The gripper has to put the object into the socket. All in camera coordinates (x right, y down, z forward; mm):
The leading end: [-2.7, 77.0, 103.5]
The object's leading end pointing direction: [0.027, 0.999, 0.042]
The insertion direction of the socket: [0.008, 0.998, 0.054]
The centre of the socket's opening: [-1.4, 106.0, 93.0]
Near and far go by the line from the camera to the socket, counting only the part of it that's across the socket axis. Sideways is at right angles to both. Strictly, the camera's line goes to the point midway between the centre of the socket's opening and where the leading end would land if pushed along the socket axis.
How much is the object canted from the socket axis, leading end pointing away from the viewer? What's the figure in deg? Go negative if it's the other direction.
-1

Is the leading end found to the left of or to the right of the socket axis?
left

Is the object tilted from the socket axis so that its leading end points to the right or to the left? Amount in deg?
right, 1°

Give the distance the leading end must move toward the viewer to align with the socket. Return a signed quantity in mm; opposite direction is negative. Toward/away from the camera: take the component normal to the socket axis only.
+12.1
